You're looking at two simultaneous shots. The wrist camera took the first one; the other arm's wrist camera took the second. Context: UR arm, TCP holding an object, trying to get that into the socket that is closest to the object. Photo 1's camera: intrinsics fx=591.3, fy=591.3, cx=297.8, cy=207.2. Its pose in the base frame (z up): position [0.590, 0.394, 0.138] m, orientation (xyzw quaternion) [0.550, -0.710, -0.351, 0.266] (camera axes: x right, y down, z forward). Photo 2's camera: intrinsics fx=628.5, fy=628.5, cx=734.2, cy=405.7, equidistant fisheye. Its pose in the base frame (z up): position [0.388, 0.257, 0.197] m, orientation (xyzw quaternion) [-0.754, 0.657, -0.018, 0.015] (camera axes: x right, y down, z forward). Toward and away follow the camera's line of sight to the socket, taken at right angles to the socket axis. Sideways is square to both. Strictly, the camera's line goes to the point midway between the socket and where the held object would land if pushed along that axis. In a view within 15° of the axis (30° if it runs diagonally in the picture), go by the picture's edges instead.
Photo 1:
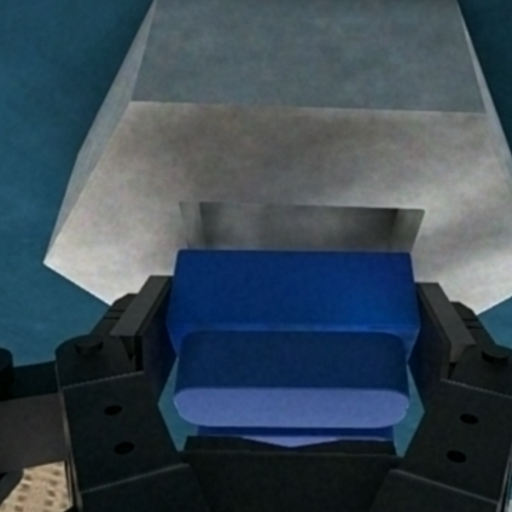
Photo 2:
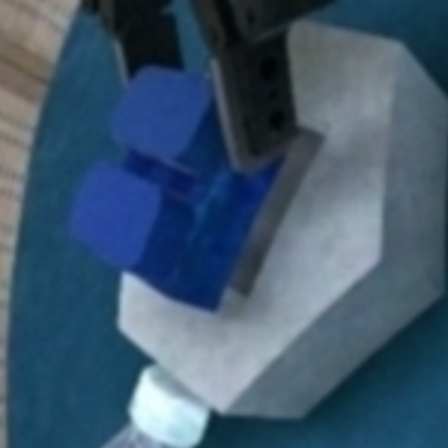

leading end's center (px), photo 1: (294, 307)
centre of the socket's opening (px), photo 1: (298, 271)
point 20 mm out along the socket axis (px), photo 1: (297, 333)
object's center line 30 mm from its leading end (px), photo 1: (292, 407)
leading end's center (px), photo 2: (207, 198)
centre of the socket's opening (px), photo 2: (232, 189)
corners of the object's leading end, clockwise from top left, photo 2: (206, 102), (302, 129), (218, 314), (132, 261)
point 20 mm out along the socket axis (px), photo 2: (194, 169)
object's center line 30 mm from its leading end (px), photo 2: (145, 166)
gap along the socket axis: 8.6 mm
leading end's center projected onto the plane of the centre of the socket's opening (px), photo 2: (223, 205)
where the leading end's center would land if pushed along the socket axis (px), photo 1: (294, 282)

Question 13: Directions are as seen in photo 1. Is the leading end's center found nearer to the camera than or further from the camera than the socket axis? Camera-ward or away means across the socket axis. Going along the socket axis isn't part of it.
further

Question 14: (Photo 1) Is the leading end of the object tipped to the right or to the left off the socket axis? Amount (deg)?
right, 0.4°

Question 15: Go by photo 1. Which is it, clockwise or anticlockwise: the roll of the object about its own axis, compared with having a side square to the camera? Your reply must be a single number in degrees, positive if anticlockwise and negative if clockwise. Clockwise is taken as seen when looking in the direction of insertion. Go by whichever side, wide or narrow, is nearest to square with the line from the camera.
0.7

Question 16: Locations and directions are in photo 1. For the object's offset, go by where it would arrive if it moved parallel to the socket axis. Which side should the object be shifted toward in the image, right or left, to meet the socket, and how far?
Right, 1.0 mm

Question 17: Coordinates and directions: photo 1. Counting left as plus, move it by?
-1.0 mm

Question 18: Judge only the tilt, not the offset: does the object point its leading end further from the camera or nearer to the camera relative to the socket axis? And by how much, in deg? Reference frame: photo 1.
further, 1.2°

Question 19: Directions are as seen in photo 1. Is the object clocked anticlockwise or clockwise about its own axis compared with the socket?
anticlockwise

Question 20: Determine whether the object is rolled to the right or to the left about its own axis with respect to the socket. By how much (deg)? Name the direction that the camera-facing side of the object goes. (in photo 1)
left, 2.1°
